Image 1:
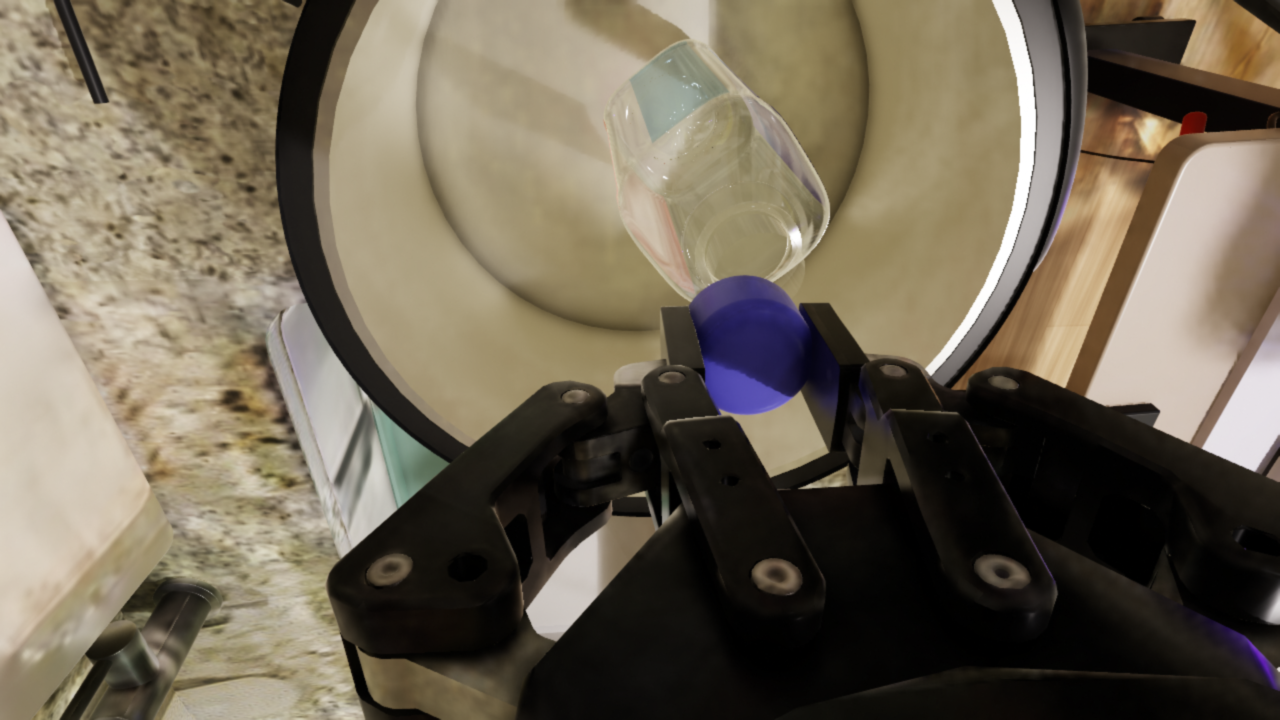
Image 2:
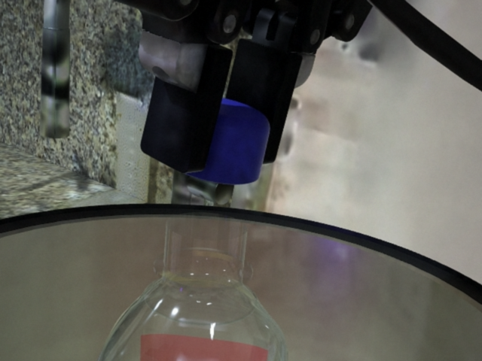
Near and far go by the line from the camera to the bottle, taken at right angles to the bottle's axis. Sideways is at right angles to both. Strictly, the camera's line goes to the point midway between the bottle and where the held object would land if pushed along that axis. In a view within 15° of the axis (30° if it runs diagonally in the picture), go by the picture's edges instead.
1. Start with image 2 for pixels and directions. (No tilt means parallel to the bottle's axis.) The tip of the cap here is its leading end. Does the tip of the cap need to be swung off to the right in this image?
Yes.
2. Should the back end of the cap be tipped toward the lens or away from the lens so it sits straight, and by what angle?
Away from the lens, 3.7°
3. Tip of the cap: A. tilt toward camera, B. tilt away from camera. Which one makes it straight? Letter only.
A
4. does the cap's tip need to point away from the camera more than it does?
no
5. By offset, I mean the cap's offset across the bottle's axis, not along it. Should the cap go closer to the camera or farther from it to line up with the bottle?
Closer
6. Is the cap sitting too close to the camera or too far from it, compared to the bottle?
Too far
